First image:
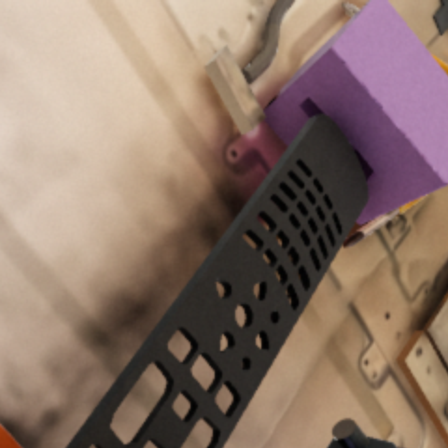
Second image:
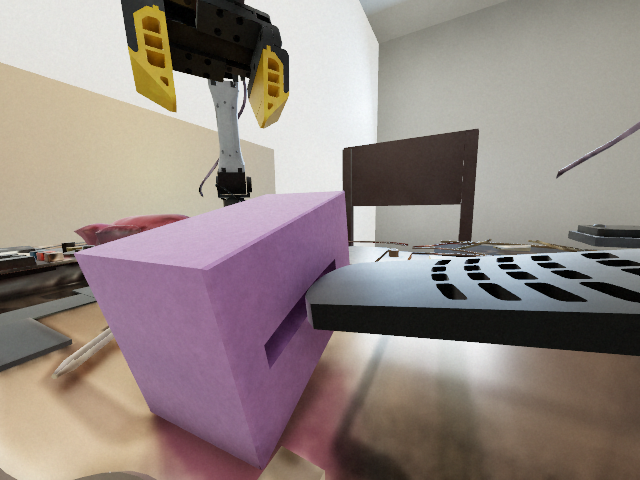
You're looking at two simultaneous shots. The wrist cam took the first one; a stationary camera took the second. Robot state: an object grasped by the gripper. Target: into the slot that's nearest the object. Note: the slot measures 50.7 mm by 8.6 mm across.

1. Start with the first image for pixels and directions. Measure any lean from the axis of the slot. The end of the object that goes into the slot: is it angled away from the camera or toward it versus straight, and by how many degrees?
Away from the camera, 7°

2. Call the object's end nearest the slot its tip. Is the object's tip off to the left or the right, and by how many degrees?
The left, 3°

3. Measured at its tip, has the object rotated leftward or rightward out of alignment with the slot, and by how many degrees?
Leftward, 3°

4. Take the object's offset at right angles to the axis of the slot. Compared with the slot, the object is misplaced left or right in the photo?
Right

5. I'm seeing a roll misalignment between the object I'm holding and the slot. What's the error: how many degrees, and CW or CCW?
13° CW
